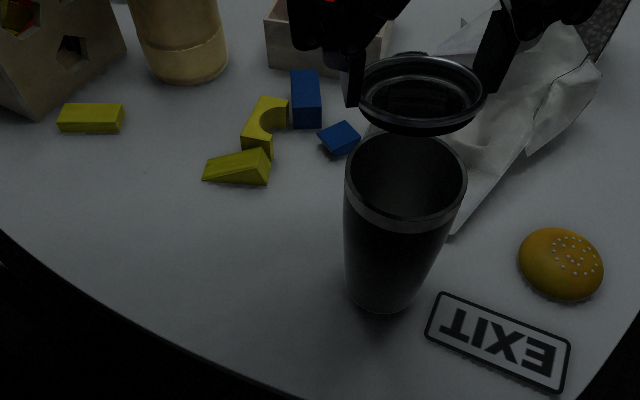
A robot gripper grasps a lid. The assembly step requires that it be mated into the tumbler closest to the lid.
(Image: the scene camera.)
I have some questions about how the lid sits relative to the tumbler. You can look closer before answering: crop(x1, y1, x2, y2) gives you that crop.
crop(340, 0, 580, 240)
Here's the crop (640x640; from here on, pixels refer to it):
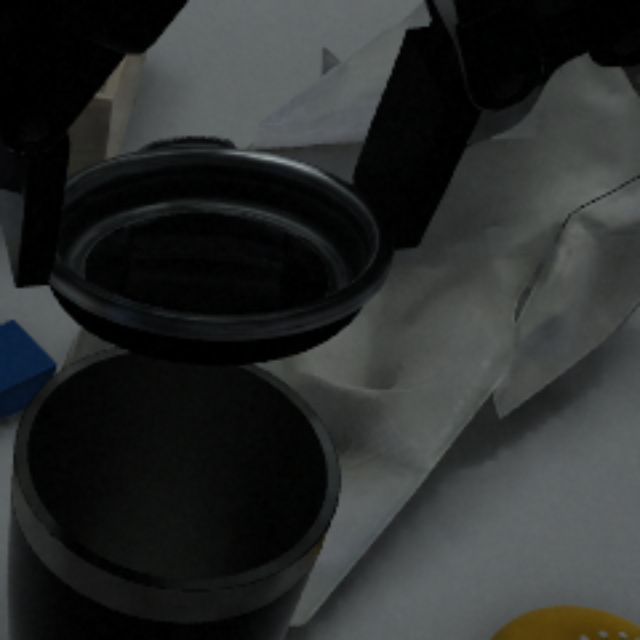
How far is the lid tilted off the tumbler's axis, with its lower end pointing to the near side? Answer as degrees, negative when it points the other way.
+10
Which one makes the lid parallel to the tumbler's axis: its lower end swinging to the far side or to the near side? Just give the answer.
far side
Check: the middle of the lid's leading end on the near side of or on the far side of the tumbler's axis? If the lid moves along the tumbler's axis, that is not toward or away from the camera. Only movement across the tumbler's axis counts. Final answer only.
far side
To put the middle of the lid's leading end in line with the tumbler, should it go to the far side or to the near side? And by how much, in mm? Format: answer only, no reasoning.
near side, 17.9 mm
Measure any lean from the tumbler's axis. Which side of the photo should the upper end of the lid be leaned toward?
The right.
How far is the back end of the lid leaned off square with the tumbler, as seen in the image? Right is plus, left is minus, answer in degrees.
-5°
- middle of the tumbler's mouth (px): (176, 456)
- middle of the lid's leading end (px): (204, 278)
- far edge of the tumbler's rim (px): (198, 353)
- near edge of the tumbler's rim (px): (150, 575)
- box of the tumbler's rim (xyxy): [28, 351, 327, 578]
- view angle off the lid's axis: 59°
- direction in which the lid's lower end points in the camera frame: [0.04, 0.74, 0.67]
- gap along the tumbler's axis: 35.3 mm
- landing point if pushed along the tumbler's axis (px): (178, 396)
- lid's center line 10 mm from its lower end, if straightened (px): (212, 239)
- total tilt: 11°
